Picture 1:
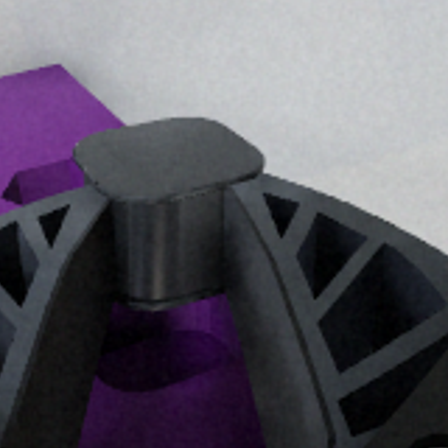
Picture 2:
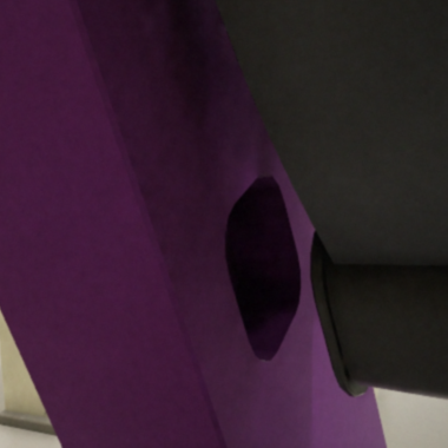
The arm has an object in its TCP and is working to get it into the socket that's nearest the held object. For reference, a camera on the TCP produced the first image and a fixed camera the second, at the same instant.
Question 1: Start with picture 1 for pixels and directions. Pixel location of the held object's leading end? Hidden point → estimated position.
(170, 264)

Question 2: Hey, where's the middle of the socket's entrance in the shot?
(160, 331)

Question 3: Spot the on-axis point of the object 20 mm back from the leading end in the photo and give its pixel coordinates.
(166, 158)

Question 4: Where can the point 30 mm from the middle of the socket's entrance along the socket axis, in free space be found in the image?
(140, 181)

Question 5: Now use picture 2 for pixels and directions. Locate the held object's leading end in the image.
(344, 283)

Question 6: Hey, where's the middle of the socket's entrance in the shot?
(267, 263)

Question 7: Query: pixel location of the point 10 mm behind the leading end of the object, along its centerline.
(425, 286)

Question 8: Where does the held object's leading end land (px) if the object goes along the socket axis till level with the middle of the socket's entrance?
(262, 282)

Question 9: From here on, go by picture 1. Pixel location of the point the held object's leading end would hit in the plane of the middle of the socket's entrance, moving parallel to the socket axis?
(177, 320)

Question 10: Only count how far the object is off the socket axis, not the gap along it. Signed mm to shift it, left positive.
3.1 mm

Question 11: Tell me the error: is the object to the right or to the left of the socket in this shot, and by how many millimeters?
To the right, 3.1 millimeters

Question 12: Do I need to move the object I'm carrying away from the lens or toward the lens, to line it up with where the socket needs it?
I need to move it toward the lens.

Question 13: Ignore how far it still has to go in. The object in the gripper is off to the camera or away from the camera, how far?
Away from the camera, 2.5 mm.

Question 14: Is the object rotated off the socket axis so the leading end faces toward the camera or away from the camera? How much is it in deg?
toward, 0.8 deg

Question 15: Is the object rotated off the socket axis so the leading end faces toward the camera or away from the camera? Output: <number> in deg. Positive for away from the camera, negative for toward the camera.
-0.8

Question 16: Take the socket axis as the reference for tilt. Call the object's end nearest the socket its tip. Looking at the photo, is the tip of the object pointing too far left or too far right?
It's pointing too far left.

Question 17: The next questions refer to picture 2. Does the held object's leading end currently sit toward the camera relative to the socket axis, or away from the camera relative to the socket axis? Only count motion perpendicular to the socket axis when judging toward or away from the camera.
toward
